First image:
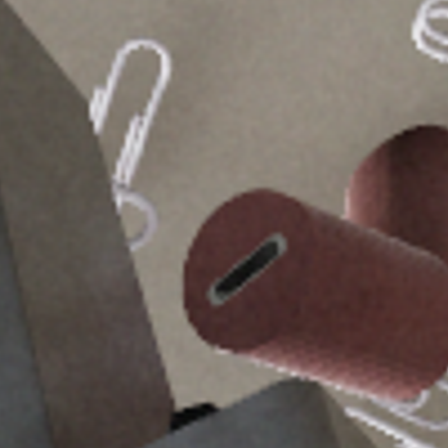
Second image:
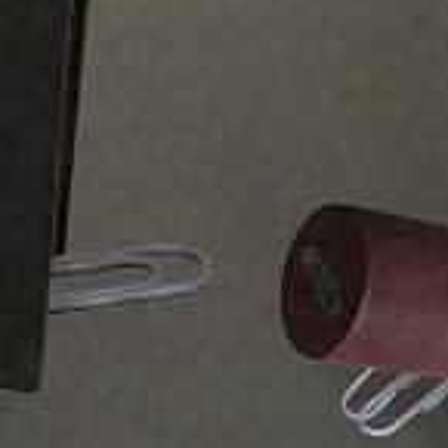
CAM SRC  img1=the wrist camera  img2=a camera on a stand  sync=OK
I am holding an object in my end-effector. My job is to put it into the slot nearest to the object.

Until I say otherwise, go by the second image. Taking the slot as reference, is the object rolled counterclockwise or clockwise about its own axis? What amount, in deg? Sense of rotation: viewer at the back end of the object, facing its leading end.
counterclockwise, 2°
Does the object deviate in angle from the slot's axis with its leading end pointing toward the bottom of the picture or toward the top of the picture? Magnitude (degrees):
up, 17°
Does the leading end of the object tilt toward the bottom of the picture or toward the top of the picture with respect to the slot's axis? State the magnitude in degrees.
up, 17°
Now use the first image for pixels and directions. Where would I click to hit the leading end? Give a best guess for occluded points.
(152, 237)
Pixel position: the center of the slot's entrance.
(246, 270)
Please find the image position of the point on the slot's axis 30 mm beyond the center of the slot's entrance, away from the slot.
(40, 191)
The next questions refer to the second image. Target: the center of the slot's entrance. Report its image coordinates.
(321, 280)
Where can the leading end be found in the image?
(210, 262)
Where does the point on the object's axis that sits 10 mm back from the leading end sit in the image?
(123, 275)
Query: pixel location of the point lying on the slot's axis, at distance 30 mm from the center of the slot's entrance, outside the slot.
(73, 237)
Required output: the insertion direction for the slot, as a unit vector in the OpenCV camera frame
[0.90, 0.11, 0.41]
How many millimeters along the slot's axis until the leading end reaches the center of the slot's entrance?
14 mm
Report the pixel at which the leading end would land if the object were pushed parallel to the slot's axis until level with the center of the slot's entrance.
(322, 281)
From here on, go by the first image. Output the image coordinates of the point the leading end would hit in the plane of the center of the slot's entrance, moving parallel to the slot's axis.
(244, 272)
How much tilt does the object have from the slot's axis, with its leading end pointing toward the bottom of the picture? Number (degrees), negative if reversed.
4
